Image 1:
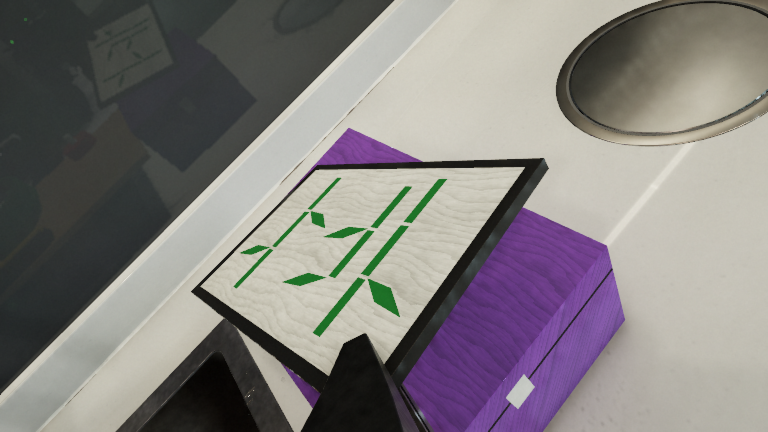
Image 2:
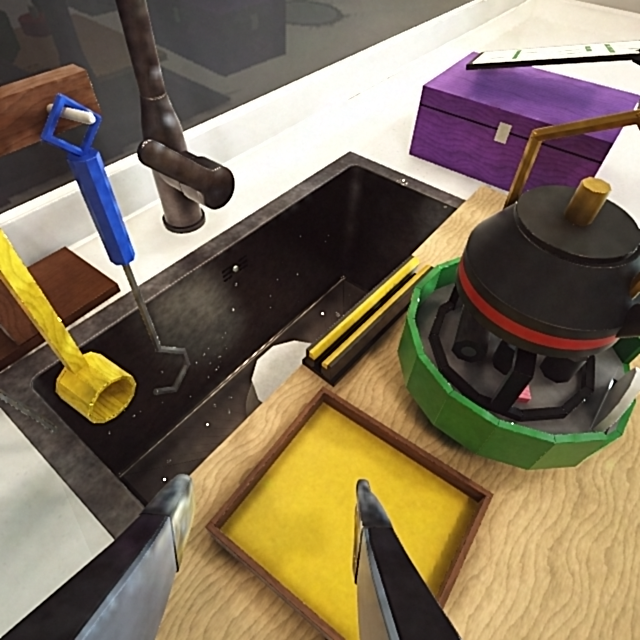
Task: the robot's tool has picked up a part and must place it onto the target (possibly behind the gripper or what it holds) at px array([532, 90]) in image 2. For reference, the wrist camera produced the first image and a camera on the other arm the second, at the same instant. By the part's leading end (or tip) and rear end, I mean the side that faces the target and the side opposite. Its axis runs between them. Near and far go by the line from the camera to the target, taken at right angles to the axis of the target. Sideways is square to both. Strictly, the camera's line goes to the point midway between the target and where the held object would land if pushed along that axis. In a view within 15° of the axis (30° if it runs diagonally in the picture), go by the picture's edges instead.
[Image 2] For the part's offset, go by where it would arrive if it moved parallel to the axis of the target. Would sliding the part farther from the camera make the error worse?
No
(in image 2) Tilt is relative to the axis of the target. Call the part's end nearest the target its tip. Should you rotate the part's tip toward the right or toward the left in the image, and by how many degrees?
Toward the left, 13°
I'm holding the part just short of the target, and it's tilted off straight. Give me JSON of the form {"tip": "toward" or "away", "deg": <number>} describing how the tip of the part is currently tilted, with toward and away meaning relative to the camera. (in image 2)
{"tip": "toward", "deg": 10}
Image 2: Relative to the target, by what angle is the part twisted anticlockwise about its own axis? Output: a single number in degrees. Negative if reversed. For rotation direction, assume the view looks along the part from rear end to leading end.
12
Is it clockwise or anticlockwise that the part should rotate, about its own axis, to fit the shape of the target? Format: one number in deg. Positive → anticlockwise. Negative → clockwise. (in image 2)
-12
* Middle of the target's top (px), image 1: [363, 261]
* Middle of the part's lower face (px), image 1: [335, 246]
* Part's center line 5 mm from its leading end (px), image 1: [330, 240]
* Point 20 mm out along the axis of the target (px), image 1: [346, 245]
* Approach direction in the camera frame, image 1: [0.47, 0.54, 0.70]
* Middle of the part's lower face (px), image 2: [560, 57]
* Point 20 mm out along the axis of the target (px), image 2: [539, 72]
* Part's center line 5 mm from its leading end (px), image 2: [561, 52]
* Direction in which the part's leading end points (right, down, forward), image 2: [0.10, 0.81, 0.58]
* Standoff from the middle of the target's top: 41.4 mm
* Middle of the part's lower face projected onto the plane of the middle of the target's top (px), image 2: [544, 95]
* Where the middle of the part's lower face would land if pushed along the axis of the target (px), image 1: [373, 280]
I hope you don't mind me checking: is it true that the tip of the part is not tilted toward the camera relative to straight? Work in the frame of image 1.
No
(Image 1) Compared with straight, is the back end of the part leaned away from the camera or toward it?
Away from the camera
